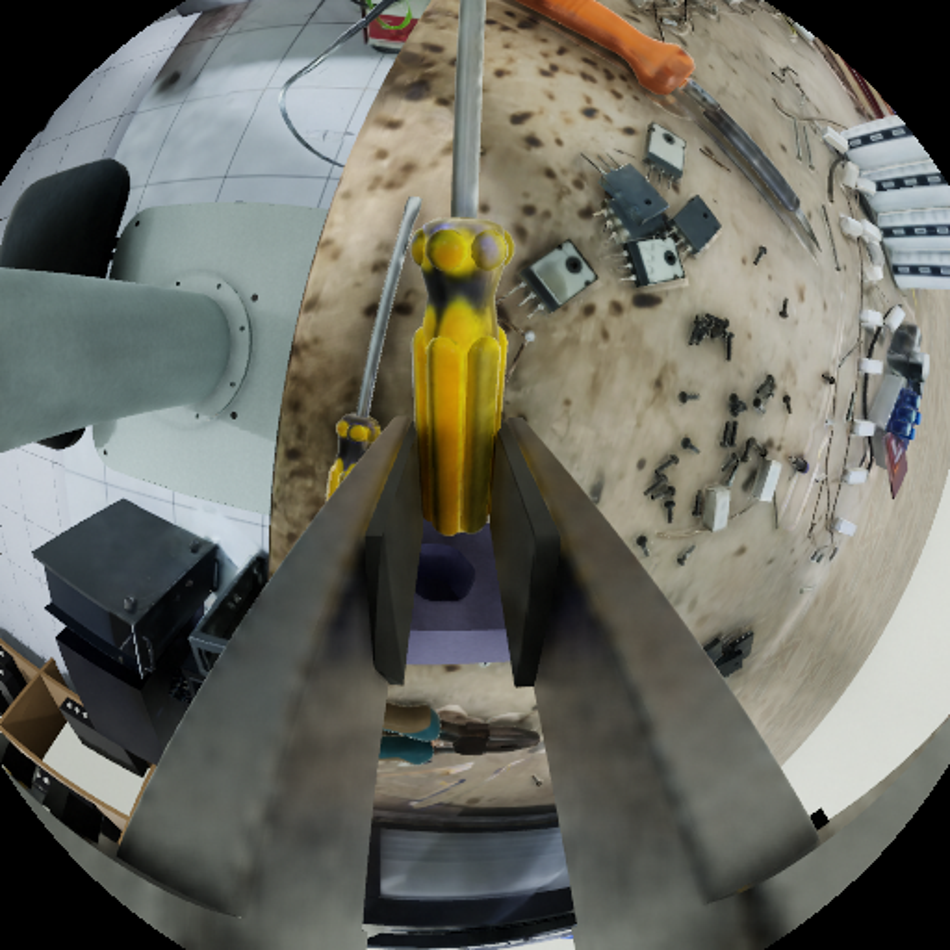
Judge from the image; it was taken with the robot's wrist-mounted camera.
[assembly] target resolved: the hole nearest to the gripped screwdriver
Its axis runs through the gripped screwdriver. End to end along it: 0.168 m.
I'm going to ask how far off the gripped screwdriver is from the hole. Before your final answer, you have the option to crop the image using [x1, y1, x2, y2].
[210, 120, 750, 660]
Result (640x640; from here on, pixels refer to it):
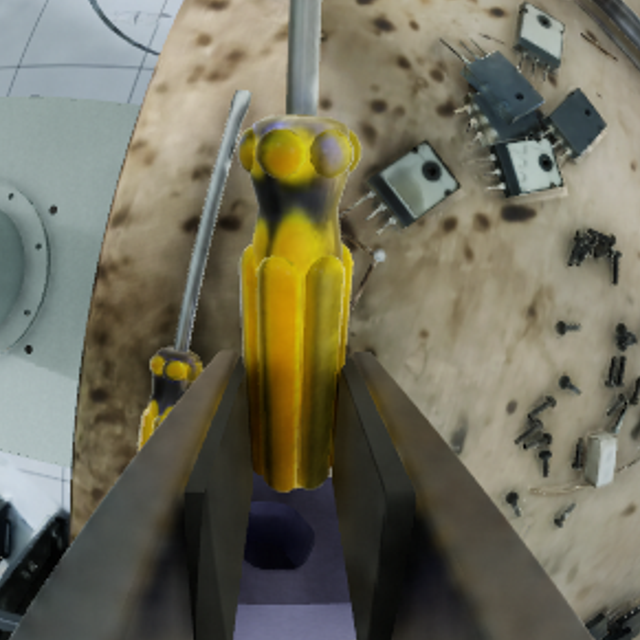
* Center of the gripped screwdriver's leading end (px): (292, 469)
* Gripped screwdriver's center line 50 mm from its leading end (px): (296, 242)
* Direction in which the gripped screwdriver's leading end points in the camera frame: [-0.04, 0.79, 0.61]
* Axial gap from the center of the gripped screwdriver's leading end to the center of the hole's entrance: 10.8 mm
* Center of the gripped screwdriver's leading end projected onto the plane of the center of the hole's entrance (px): (282, 501)
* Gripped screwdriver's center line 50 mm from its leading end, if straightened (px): (365, 252)

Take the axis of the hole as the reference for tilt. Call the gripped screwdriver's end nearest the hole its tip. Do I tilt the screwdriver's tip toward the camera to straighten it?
Yes.

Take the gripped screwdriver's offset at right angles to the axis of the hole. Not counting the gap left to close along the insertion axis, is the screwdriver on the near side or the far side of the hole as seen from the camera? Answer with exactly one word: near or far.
far

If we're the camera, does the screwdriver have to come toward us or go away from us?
toward us

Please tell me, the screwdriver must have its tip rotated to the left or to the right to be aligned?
To the left.

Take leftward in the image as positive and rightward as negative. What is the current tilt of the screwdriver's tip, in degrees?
-13°
